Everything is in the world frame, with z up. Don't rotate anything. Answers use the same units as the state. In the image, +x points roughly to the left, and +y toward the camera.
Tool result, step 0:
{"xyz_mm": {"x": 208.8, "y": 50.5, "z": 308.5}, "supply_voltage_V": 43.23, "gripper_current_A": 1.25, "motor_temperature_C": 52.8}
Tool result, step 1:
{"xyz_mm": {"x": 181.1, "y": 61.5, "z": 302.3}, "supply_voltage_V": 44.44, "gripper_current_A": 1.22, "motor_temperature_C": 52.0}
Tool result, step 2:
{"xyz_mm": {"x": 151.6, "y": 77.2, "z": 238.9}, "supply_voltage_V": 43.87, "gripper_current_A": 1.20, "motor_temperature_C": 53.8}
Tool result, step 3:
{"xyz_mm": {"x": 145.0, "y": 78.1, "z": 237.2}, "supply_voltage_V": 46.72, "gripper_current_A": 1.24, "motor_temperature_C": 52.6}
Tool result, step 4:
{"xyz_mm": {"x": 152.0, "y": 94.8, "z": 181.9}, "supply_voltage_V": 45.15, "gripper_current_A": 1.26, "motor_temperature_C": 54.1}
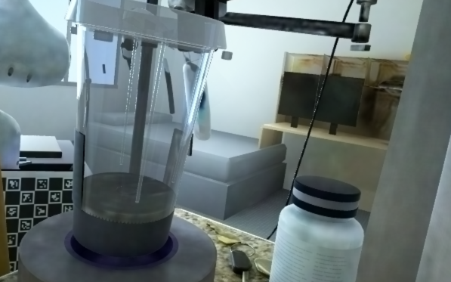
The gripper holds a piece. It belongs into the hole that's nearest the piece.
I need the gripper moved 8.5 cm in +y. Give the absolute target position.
{"x": 152.0, "y": 179.8, "z": 181.9}
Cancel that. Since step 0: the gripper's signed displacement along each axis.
{"x": -56.8, "y": 44.3, "z": -126.6}
